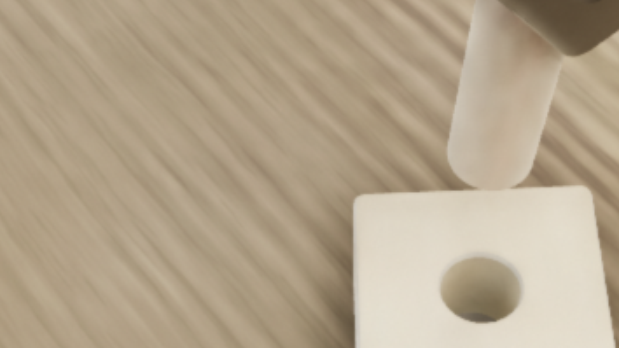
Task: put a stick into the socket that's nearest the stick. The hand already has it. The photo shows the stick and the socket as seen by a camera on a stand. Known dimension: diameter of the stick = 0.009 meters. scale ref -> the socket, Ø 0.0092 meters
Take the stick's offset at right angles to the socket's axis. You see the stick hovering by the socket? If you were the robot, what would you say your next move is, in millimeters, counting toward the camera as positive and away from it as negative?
+3.6 mm

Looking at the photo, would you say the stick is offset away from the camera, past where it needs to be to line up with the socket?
Yes

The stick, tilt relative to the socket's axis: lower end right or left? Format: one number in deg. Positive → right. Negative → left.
-4
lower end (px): x=489, y=157
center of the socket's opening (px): x=481, y=285
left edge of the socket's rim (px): x=440, y=279
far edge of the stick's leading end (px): x=494, y=123
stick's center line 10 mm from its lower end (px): x=504, y=94
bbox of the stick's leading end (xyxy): [446, 122, 532, 192]
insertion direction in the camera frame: [0.01, 0.52, 0.85]
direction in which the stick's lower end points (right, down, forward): [-0.05, 0.48, 0.88]
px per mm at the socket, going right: 8.7
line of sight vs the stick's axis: 38 deg
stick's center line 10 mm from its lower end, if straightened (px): x=498, y=91
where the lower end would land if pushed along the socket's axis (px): x=475, y=259
